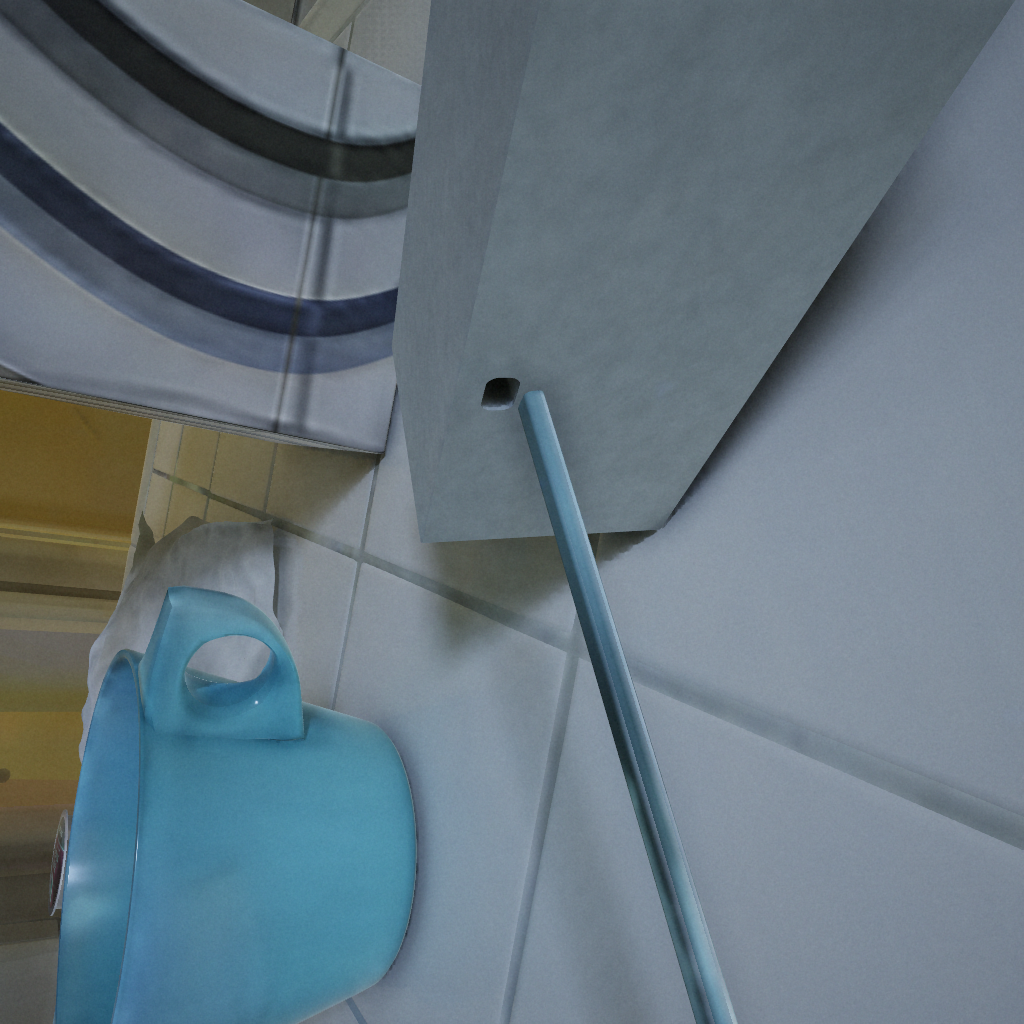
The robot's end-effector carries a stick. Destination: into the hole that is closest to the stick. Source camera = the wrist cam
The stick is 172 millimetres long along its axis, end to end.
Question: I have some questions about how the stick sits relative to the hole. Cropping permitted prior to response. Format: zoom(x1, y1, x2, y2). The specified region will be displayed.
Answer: zoom(370, 240, 720, 590)
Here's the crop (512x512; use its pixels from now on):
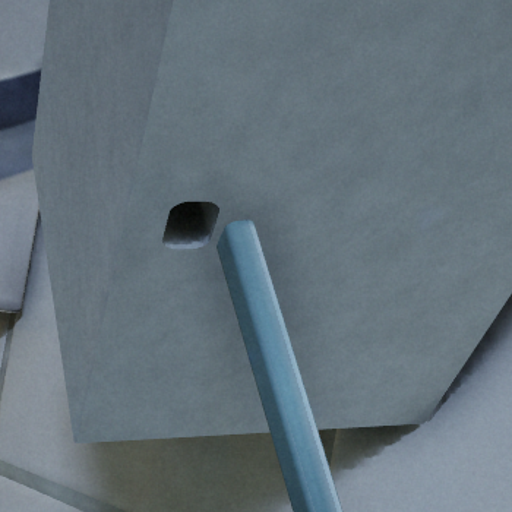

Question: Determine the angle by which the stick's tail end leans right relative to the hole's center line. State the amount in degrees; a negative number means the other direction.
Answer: 2

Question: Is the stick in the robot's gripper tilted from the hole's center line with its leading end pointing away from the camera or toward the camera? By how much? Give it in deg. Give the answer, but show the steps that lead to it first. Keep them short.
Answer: If it were straight, the stick would be seen about 52° from end-on
It's seen about 61° from end-on
Its tail end leans 61 - 52 = 9° away from the camera, so its leading end points toward the camera
=> 9° toward

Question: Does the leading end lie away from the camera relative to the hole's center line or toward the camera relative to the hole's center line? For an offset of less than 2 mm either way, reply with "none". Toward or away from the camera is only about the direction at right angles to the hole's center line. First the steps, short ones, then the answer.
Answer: Leading end at (235, 235), hole at (190, 225)
Gap along the axis ≈ 4.8 mm
Pushed straight in, it lands at (224, 191)
Its miss has a component of 25.0 px toward the camera
Scale that way ≈ 7.65 px/mm
Offset = 25.0 / 7.65 = 3.3 mm
=> Toward

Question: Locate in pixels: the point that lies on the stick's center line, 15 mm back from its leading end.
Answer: (284, 400)

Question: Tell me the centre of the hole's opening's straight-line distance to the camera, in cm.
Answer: 10.2 cm

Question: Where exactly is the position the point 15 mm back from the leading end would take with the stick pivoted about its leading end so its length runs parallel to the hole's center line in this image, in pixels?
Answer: (274, 389)

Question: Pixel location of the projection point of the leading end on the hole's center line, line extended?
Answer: (200, 269)
